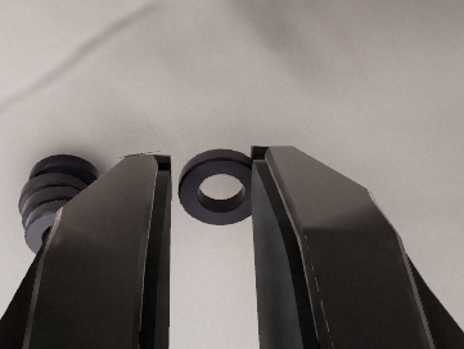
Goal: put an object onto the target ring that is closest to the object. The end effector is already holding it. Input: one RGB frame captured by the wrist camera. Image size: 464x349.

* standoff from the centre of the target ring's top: 3 mm
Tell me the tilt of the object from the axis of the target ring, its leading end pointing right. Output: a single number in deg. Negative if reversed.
2
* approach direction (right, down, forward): [-0.07, -0.65, 0.75]
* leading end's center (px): (220, 182)
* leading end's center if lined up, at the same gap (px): (61, 259)
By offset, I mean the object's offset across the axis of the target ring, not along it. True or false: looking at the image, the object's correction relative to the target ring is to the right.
False
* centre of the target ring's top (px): (64, 239)
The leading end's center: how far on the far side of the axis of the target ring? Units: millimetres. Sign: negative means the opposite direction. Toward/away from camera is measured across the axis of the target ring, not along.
-13
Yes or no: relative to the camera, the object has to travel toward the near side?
No
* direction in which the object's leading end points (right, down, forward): [-0.05, -0.60, 0.80]
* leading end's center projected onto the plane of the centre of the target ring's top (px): (219, 162)
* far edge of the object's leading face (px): (217, 214)
